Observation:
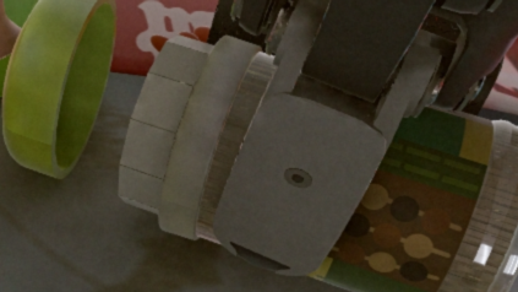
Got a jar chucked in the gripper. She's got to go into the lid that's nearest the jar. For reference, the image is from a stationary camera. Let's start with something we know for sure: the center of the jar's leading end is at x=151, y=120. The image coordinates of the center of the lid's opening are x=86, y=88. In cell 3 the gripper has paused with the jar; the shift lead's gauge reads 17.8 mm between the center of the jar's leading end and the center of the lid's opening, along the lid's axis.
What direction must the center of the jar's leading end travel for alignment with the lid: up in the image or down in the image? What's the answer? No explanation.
Up

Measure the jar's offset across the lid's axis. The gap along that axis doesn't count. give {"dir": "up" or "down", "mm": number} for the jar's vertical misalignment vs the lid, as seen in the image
{"dir": "down", "mm": 2.8}

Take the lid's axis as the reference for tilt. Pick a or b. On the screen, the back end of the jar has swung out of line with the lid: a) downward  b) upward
a

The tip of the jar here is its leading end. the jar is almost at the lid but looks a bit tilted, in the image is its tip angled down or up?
its tip is angled up.

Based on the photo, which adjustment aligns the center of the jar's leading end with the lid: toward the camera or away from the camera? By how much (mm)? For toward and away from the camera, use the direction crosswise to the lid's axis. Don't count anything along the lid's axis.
9.2 mm away

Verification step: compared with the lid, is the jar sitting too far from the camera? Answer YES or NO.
NO

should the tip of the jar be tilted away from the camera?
no

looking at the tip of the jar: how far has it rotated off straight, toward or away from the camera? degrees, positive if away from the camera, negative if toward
+5°
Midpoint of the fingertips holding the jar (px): x=276, y=206
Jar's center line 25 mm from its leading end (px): x=263, y=157
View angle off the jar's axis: 78°
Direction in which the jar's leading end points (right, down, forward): [-0.92, -0.33, 0.20]
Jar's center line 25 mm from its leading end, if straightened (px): x=264, y=153
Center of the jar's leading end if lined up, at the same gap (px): x=160, y=109
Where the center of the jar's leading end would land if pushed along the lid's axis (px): x=73, y=97
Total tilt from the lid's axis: 5°
